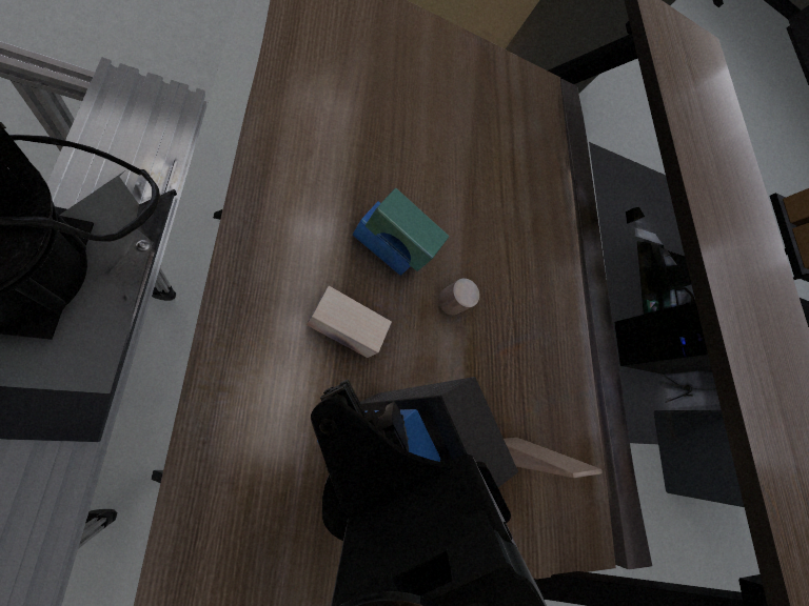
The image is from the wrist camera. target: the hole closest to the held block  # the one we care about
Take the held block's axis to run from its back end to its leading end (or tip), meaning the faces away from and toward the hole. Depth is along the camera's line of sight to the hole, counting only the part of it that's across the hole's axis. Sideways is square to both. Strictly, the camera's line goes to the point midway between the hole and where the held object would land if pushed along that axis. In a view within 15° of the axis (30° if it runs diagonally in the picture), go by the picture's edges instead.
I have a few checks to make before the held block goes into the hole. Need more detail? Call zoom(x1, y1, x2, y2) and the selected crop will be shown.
zoom(320, 360, 470, 510)
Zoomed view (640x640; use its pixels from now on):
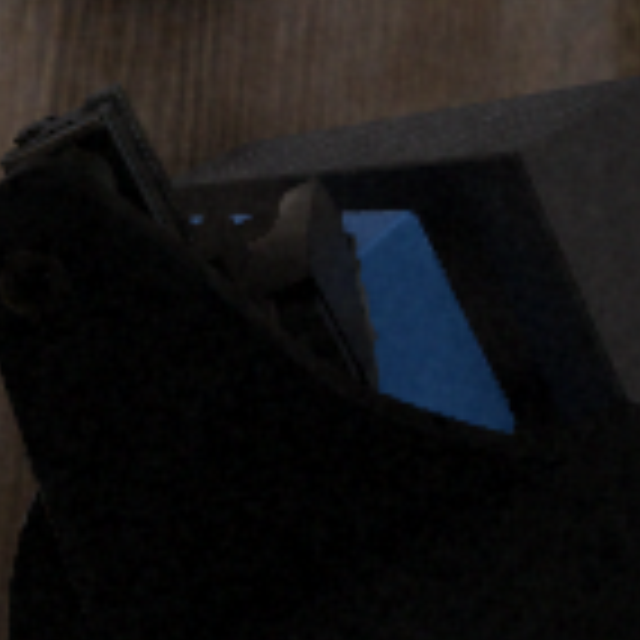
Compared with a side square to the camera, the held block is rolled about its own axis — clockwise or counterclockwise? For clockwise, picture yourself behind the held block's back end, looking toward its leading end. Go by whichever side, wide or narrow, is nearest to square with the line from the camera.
clockwise
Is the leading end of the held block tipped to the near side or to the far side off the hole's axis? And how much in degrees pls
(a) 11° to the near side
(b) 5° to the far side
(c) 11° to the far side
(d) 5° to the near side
c
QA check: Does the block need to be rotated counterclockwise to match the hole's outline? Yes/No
Yes
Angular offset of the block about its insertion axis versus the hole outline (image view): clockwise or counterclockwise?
clockwise
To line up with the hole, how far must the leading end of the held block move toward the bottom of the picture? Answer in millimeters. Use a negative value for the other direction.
9.2
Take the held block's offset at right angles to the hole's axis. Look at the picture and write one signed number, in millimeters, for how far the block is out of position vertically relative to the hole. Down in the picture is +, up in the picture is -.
-9.2 mm
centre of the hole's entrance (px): (416, 334)
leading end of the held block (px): (314, 309)
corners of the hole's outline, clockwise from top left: (286, 223), (473, 218), (589, 482), (371, 423)
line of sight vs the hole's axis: 70°
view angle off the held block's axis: 62°
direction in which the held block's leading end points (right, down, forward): [0.67, -0.36, 0.65]
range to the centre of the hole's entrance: 22.4 cm
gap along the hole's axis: 11.9 mm
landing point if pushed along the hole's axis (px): (388, 267)
